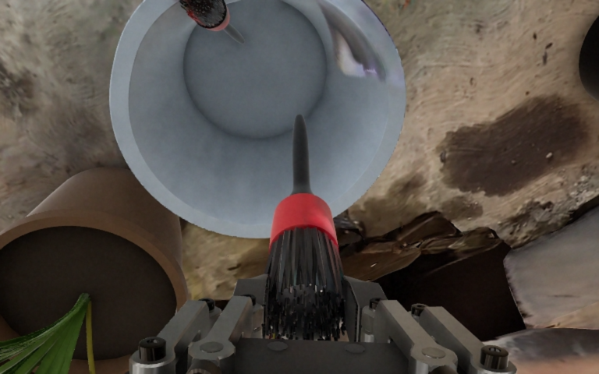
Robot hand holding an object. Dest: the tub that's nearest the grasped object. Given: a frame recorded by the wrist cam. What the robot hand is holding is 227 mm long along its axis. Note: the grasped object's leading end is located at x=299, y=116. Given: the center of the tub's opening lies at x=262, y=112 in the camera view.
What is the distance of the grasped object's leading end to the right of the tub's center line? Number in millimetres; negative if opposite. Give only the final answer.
+27
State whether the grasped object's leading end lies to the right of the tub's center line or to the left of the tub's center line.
Right
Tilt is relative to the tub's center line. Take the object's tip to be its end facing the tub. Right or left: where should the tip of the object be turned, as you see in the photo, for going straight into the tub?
left
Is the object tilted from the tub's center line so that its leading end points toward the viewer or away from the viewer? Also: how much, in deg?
1.5° toward
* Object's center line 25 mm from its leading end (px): x=299, y=129
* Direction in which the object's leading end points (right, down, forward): [-0.01, -0.49, 0.87]
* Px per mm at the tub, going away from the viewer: 1.2
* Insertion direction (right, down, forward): [-0.11, -0.45, 0.89]
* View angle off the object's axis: 21.6°
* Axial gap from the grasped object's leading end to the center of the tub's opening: 18 mm
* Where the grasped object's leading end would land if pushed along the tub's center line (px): x=297, y=109
